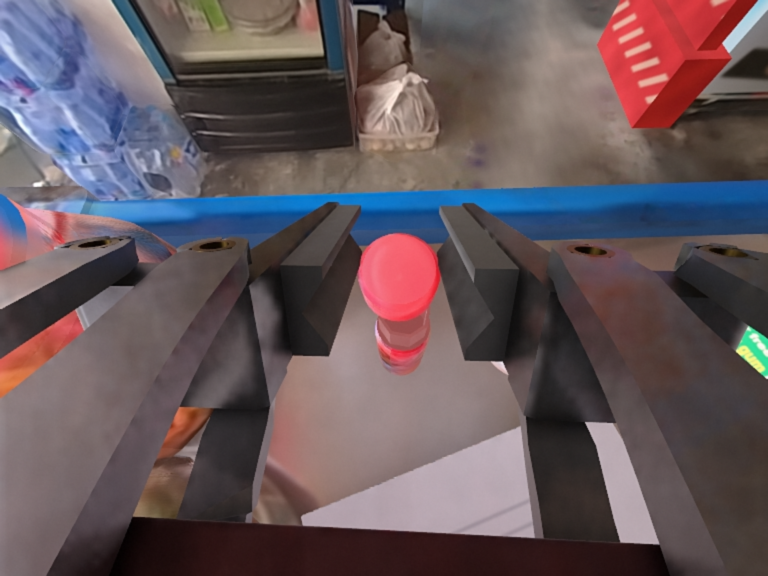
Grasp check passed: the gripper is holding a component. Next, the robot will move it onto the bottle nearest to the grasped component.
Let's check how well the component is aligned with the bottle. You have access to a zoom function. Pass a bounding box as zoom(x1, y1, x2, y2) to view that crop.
zoom(330, 230, 460, 360)
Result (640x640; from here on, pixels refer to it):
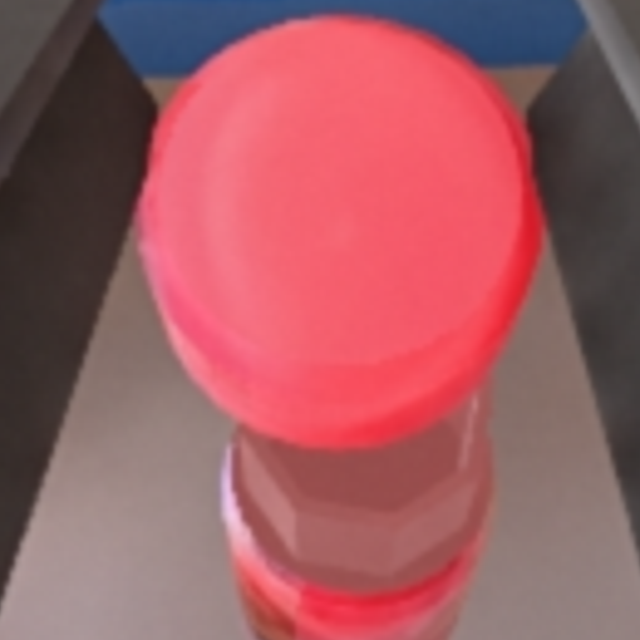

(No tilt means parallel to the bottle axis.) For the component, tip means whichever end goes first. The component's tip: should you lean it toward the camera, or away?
toward

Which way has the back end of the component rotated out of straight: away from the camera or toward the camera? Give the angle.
Toward the camera, 7°

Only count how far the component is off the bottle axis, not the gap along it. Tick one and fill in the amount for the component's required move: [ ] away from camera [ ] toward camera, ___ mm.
Toward camera, 3.7 mm

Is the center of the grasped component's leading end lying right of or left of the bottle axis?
Left

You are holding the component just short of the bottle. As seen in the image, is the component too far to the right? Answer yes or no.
No

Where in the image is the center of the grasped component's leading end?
x=337, y=271

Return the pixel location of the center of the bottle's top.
x=367, y=404

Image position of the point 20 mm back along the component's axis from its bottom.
x=339, y=186

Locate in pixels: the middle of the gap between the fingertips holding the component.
x=342, y=15

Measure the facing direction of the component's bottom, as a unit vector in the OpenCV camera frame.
[0.03, 0.28, 0.96]

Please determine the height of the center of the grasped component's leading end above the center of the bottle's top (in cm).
2.10 cm

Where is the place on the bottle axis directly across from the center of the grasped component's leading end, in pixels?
x=376, y=317

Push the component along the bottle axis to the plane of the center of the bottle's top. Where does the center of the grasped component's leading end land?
x=333, y=364
